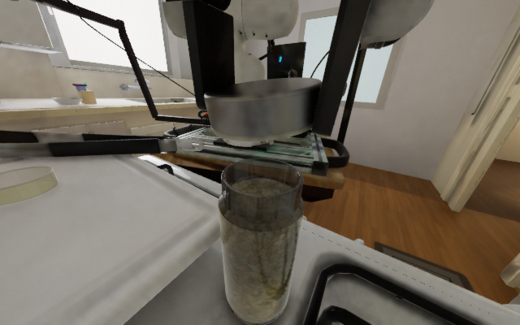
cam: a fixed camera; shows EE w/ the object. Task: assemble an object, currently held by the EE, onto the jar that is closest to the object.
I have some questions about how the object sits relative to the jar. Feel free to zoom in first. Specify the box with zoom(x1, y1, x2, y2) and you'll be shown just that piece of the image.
zoom(150, 50, 330, 230)
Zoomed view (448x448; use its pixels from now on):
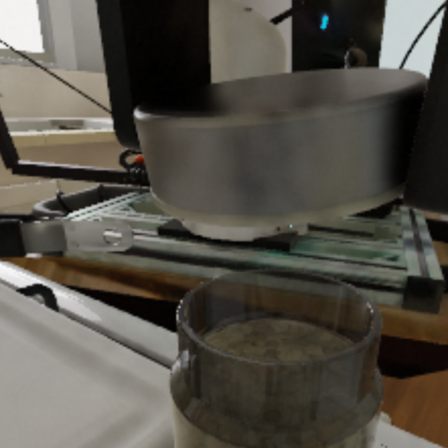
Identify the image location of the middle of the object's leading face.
(285, 173)
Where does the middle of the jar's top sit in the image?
(279, 306)
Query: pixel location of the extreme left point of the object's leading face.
(156, 185)
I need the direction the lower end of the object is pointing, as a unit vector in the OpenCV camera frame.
[0.10, 0.85, 0.52]
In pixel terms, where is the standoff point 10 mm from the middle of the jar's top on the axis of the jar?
(281, 257)
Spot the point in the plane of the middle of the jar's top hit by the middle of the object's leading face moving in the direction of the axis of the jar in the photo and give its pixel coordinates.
(279, 301)
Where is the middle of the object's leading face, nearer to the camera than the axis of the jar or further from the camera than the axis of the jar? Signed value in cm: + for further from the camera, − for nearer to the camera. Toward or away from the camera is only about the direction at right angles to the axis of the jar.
+0.24
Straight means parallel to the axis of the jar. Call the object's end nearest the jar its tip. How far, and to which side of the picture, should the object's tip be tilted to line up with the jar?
8° to the left
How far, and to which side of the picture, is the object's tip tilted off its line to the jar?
8° to the right
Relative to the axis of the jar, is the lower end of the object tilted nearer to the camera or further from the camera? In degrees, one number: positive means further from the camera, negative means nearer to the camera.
+7
